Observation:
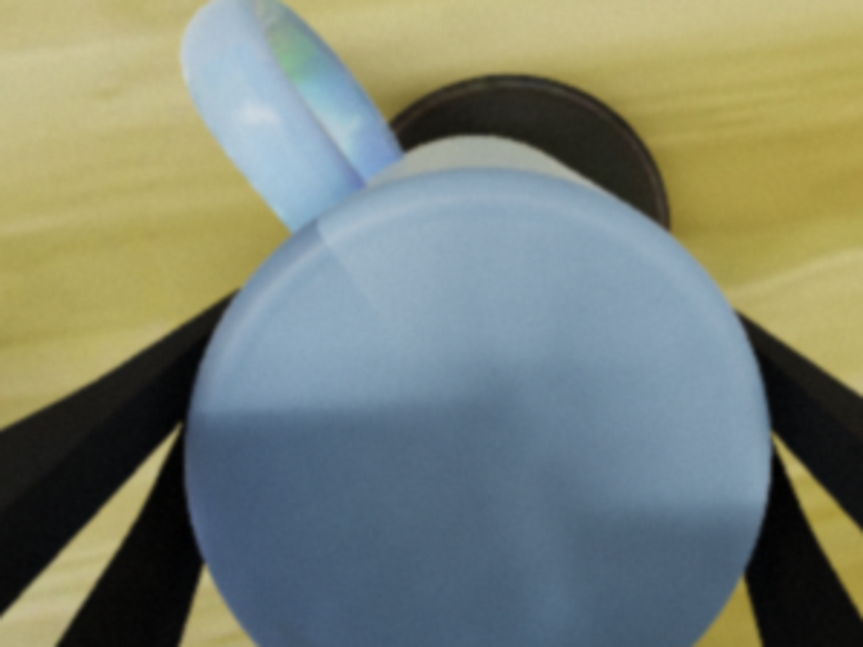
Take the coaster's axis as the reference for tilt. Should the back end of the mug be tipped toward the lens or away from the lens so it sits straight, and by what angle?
Away from the lens, 8°
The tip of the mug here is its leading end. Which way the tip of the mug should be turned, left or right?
It should be turned to the left.
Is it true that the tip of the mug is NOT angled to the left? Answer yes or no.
yes
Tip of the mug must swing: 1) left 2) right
1
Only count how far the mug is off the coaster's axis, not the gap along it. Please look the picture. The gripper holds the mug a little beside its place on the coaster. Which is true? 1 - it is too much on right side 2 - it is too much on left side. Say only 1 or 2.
2
